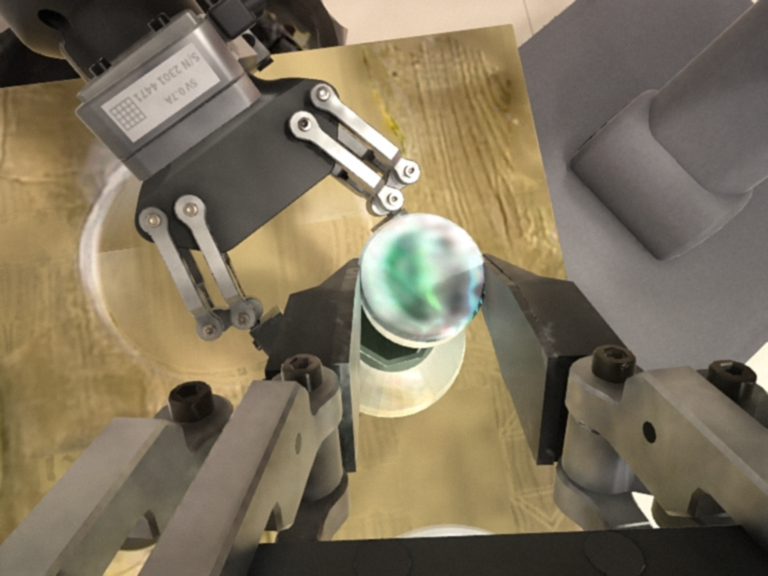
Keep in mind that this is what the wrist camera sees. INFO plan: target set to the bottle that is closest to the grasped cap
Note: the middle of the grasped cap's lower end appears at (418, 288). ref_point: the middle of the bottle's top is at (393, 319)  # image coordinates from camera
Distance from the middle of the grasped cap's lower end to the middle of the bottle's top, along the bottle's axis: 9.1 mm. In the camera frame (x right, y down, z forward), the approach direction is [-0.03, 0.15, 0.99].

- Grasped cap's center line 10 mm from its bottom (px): (421, 279)
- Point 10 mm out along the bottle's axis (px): (395, 315)
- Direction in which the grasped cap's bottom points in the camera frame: [0.00, 0.21, 0.98]
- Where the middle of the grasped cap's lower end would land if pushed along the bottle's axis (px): (415, 293)
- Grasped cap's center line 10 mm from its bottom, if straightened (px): (422, 281)
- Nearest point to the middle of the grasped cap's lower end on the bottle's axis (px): (395, 315)
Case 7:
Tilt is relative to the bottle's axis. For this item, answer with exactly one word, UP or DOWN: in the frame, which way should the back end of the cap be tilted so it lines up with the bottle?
DOWN
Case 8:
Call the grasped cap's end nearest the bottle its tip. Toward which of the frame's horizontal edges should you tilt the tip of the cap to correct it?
Toward the top edge
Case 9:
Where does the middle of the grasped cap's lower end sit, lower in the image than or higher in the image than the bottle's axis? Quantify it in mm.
Higher, 7.0 mm
